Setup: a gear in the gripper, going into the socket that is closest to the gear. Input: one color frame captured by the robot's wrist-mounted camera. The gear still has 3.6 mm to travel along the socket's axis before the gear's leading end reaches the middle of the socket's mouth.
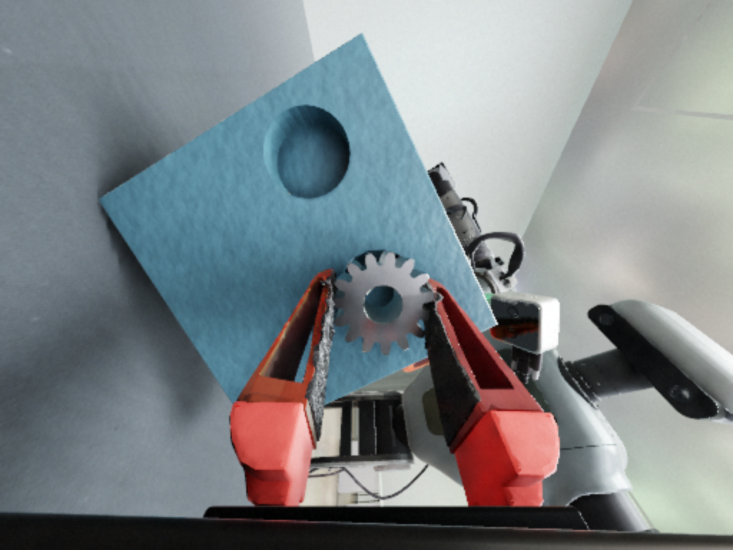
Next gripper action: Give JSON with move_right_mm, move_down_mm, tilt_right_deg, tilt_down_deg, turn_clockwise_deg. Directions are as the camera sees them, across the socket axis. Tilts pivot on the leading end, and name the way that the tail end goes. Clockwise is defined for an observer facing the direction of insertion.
{"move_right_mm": -0.1, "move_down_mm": -0.2, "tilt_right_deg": -2, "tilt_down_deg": 1, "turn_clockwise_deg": 0}

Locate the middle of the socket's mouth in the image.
(378,290)

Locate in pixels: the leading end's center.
(379,292)

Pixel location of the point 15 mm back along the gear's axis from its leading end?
(381,299)

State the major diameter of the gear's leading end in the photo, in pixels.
82 px

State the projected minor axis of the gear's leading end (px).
80 px

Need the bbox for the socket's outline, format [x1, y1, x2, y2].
[338, 249, 419, 328]

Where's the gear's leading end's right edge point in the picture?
(420,292)

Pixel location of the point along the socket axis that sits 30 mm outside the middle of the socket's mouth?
(380,306)

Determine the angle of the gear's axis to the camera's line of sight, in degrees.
12°

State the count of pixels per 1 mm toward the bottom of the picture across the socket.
1.8

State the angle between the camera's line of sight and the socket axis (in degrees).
12°

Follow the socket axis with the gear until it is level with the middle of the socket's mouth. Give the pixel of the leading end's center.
(378,290)

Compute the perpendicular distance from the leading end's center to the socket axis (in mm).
0 mm
